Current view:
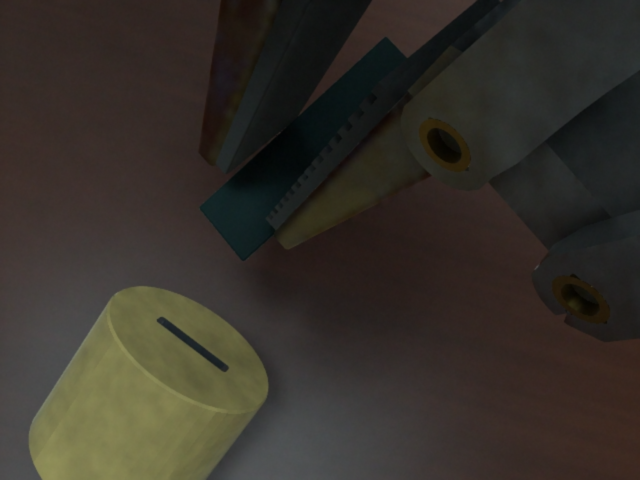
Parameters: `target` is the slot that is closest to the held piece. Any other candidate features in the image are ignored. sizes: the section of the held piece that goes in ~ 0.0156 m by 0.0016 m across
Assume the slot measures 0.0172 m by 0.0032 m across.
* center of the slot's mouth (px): (192, 344)
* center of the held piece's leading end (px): (220, 234)
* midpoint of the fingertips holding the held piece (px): (283, 164)
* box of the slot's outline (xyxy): [160, 319, 225, 369]
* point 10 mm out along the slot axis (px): (216, 310)
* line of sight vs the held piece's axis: 79 degrees
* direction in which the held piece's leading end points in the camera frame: [-0.74, 0.66, 0.09]
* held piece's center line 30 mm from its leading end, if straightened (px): (299, 117)
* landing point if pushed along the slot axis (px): (158, 327)
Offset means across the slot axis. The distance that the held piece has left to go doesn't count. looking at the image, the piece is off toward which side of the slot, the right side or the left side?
the left side
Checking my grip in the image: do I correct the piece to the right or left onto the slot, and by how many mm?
Right, 8.5 mm
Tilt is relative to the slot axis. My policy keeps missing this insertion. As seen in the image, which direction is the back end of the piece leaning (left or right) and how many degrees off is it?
Right, 13 degrees
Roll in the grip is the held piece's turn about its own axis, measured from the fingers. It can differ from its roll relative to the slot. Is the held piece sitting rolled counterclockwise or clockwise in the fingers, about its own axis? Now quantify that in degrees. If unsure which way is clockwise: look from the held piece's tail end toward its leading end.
clockwise, 14 degrees
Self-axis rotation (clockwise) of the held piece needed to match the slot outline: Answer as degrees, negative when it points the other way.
-11
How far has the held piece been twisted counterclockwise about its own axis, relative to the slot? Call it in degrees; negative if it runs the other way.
-11
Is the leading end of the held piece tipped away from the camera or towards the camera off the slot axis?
towards
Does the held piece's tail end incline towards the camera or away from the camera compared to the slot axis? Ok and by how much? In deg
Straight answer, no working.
away, 8 degrees
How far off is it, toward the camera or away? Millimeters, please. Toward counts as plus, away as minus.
+2.3 mm
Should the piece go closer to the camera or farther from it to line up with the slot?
Farther
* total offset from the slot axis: 8.8 mm
